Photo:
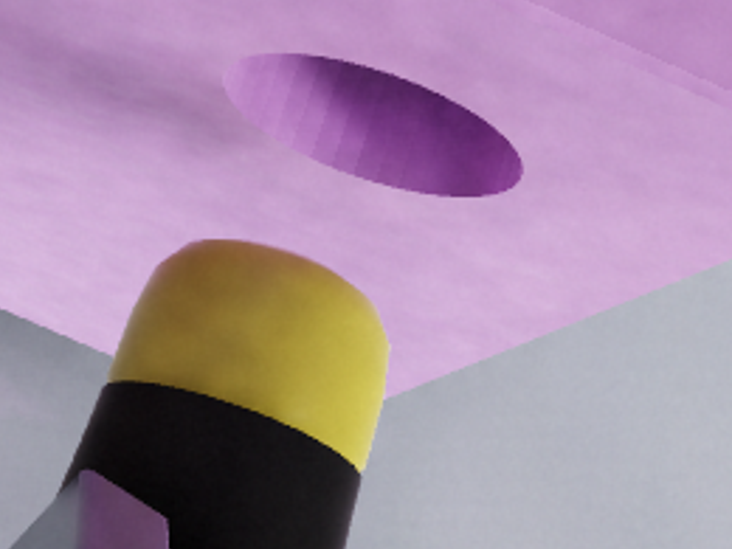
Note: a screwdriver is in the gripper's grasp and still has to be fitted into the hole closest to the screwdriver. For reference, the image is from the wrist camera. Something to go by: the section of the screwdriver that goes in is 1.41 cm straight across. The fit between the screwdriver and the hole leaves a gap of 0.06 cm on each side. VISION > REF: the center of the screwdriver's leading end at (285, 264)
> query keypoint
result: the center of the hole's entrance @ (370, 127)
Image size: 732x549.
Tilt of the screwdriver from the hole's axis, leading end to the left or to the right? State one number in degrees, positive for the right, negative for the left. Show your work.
Leading end at (285, 264)
10 mm back along its center line: (225, 449)
If it were straight, that would be at (223, 449)
The difference has a component of 2.2 px to the right
At about 20.31 px/mm, that's 2.2 / 20.31 = 0.1 mm
Its rear end leans asin(0.1 / 10) = 1° that way, so its leading end points to the left
=> -1
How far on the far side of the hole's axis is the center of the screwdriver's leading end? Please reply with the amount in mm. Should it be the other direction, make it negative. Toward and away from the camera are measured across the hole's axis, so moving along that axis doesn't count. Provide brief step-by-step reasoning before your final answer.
Leading end at (285, 264), hole at (370, 127)
Gap along the axis ≈ 5.9 mm
Pushed straight in, it lands at (320, 161)
Its miss has a component of 48.7 px further from the camera
Scale that way ≈ 6.65 px/mm
Offset = 48.7 / 6.65 = 7.3 mm
=> 7.3
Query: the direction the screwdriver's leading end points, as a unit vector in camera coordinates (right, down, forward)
[0.33, -0.85, 0.41]
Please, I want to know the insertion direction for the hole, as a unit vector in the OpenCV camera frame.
[0.34, -0.85, 0.41]
